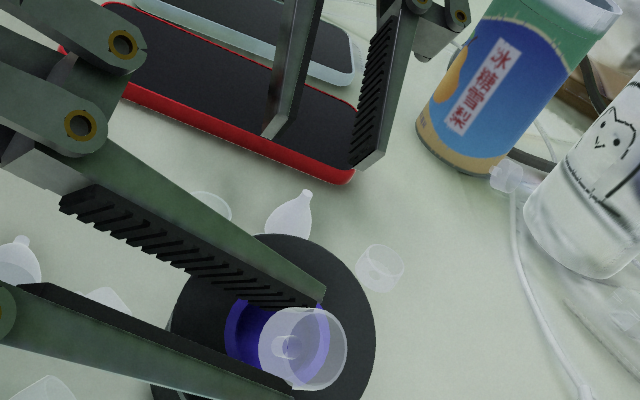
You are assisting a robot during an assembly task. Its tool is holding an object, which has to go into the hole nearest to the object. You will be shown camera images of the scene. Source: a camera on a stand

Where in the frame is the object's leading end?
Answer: (279, 346)
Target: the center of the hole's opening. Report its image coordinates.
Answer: (278, 334)
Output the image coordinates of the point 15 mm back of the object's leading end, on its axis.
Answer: (312, 348)
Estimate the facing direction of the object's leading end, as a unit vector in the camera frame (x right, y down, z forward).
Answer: [-0.58, 0.16, 0.80]
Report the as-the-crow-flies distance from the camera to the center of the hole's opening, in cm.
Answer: 17.1 cm
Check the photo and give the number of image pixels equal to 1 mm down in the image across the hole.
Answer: 3.6
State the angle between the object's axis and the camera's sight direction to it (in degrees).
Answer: 32 degrees
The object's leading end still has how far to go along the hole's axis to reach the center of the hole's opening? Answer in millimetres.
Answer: Unclear from nearly end-on: probably 4 to 22 mm. A side view would settle it.
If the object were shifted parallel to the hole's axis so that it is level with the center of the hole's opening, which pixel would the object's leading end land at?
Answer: (271, 349)
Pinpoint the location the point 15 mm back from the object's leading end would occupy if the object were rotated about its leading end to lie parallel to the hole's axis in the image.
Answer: (293, 341)
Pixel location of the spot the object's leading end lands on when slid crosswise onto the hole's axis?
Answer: (286, 331)
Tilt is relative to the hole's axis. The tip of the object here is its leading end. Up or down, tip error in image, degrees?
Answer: Up 6°
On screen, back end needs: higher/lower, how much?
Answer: Higher, 6°
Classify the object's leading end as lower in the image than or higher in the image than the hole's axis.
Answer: lower
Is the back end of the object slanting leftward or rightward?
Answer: It slants rightward.
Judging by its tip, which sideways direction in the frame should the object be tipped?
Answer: Right
